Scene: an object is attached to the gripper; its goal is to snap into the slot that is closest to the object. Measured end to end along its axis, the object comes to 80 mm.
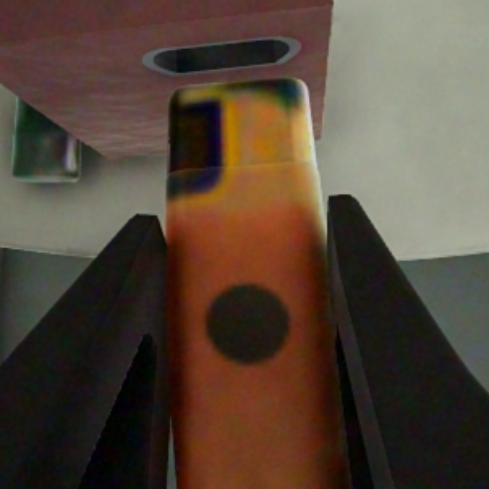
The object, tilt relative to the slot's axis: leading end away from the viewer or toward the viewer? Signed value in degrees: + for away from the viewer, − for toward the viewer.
9
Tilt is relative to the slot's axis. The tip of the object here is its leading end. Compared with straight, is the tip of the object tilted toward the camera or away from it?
The tip is tilted 9° away from the camera.
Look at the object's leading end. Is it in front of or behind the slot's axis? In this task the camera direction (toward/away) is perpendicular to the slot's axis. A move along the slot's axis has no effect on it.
in front
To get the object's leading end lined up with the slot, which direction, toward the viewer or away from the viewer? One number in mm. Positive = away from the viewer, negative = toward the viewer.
2.4
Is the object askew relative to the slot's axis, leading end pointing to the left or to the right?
right
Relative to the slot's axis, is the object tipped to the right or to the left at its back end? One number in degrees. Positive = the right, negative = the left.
-2
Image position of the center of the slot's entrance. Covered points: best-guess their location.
(221, 57)
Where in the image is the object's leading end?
(237, 92)
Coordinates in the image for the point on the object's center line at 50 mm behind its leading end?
(259, 421)
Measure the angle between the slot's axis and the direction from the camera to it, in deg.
67°
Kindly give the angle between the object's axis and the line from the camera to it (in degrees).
61°
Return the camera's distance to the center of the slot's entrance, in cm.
9.2 cm
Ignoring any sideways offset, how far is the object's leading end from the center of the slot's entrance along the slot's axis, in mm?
7.4 mm
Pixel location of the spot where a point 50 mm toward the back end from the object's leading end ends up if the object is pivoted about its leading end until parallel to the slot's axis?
(270, 411)
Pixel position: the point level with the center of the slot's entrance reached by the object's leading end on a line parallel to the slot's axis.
(234, 50)
